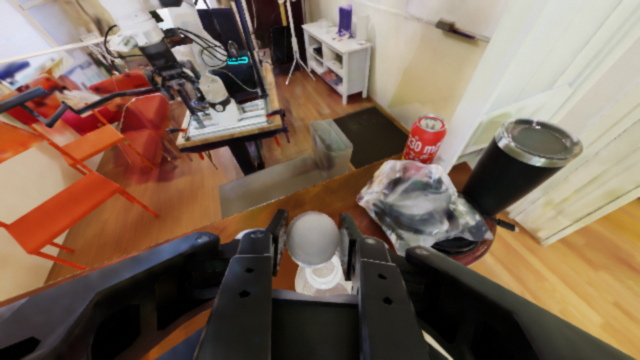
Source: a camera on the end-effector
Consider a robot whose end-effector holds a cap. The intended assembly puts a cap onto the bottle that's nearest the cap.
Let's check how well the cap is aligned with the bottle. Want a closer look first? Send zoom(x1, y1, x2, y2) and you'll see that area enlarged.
zoom(240, 180, 380, 320)
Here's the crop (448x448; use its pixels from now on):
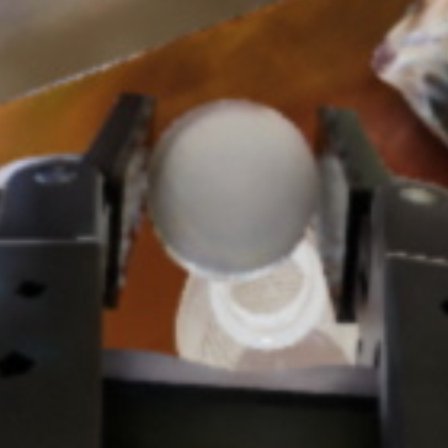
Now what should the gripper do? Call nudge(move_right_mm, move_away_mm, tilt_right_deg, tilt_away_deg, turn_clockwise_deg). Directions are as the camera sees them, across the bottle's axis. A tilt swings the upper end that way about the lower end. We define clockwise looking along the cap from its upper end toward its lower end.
nudge(3.2, 4.6, -4, 15, 0)
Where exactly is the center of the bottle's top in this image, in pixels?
(263, 269)
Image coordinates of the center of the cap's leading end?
(231, 197)
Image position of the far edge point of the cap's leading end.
(214, 120)
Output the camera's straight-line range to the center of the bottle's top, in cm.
18.6 cm
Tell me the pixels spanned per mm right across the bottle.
3.9
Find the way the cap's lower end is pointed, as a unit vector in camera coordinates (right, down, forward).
[-0.05, 0.45, 0.89]
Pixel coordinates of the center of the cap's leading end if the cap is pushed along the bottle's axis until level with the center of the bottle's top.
(256, 290)
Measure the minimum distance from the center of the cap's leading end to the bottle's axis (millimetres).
5.6 mm
